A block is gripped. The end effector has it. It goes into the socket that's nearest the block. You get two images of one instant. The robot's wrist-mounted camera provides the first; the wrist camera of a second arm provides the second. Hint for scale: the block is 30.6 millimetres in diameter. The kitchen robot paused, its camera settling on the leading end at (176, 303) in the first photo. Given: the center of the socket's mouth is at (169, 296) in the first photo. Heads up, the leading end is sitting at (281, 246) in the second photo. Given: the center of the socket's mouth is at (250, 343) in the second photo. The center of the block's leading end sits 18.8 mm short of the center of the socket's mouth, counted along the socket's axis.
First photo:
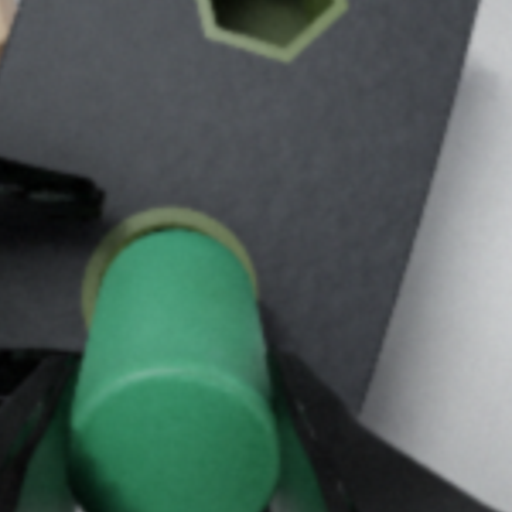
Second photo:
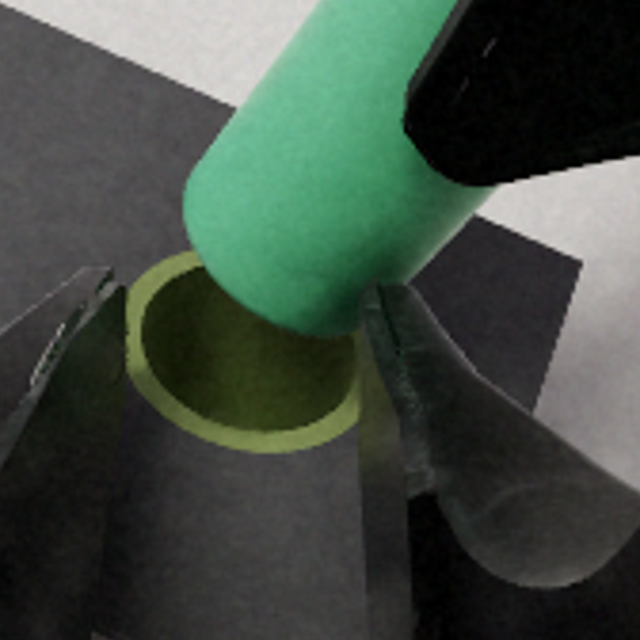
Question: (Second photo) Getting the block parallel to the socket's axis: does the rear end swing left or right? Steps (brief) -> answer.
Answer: Leading end at (281, 246)
20 mm back along its center line: (362, 150)
If it were straight, that would be at (315, 133)
The difference has a component of 49.3 px right
At about 8.16 px/mm, that's 49.3 / 8.16 = 6.0 mm
Its rear end leans asin(6.0 / 20) = 17° that way, so its leading end points left
So: left

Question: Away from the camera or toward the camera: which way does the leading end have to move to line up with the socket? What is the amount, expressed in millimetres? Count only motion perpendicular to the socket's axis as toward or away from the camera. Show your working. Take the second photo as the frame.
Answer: Leading end at (281, 246), socket at (250, 343)
Gap along the axis ≈ 18.8 mm
Pushed straight in, it lands at (253, 335)
Its miss has a component of 8.1 px away from the camera
Scale that way ≈ 5.26 px/mm
Offset = 8.1 / 5.26 = 1.5 mm
So: toward, 1.5 mm
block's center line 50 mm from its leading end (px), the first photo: (174, 425)
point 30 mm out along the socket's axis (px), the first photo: (167, 304)
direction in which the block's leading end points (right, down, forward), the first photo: [0.03, -0.29, 0.96]
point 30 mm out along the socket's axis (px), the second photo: (296, 192)
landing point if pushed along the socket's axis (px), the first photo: (176, 298)
